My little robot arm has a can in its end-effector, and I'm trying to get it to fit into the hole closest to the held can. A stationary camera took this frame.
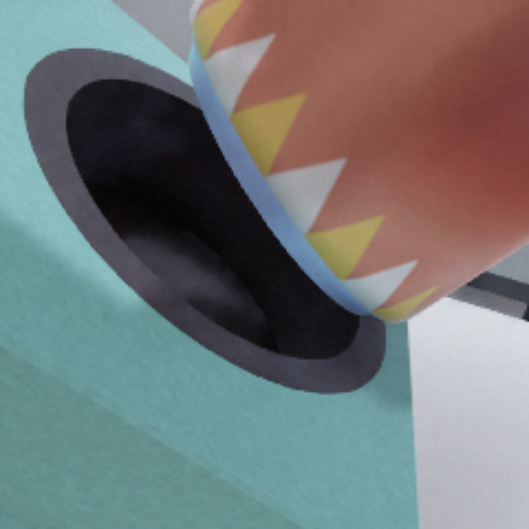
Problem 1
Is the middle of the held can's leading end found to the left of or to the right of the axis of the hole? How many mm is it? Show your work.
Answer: Leading end at (283, 189), hole at (228, 216)
Gap along the axis ≈ 10.5 mm
Pushed straight in, it lands at (249, 229)
Its miss has a component of 24.8 px to the right
Scale that way ≈ 5.28 px/mm
Offset = 24.8 / 5.28 = 4.7 mm
So: 4.7 mm right
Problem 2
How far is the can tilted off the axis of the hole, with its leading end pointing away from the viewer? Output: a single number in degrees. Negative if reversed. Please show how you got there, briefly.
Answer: If it were straight, the can would be seen about 68° from end-on
It's seen about 79° from end-on
Its tail end leans 79 - 68 = 11° away from the viewer, so its leading end points toward the viewer
So: -11
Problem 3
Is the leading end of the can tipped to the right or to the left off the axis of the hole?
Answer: left
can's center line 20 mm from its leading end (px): (372, 118)
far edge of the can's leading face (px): (296, 161)
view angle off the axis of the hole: 65°
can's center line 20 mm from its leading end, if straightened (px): (355, 102)
